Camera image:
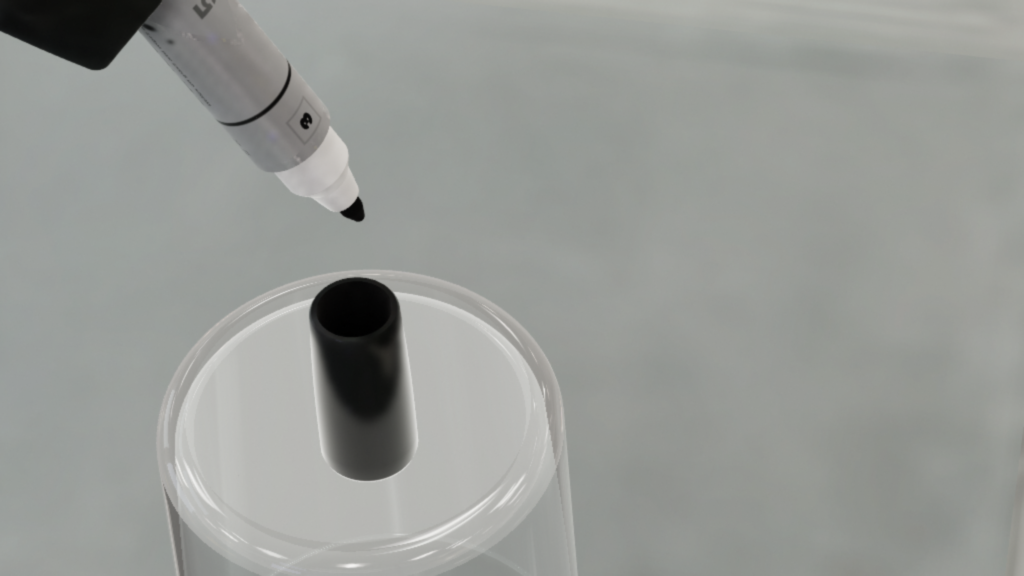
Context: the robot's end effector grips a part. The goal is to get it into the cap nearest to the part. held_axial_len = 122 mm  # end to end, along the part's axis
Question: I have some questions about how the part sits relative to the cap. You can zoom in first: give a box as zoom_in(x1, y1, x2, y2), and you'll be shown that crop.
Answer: zoom_in(160, 100, 460, 400)
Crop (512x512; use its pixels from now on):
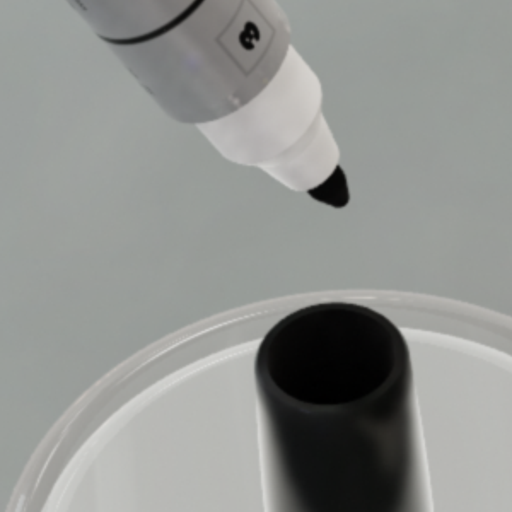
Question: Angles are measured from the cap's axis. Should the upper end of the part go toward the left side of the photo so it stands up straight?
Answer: No
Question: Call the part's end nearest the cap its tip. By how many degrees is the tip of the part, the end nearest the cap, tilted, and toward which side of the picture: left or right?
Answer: 25.5° to the right
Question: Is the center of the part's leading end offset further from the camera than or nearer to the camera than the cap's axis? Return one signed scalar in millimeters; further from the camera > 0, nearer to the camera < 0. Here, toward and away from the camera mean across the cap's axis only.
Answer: +8.4
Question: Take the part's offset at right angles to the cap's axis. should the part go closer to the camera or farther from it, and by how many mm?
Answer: closer to the camera, 8.4 mm
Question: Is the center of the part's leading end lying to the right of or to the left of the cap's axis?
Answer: Right
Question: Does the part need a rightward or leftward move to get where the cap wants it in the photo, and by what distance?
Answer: Leftward, 3.0 mm
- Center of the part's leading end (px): (343, 202)
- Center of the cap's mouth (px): (331, 356)
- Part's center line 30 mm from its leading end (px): (192, 25)
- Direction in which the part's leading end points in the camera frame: [0.47, 0.57, 0.67]
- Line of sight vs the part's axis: 50.2°
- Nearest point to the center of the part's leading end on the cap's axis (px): (320, 264)
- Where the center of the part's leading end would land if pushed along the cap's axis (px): (353, 295)
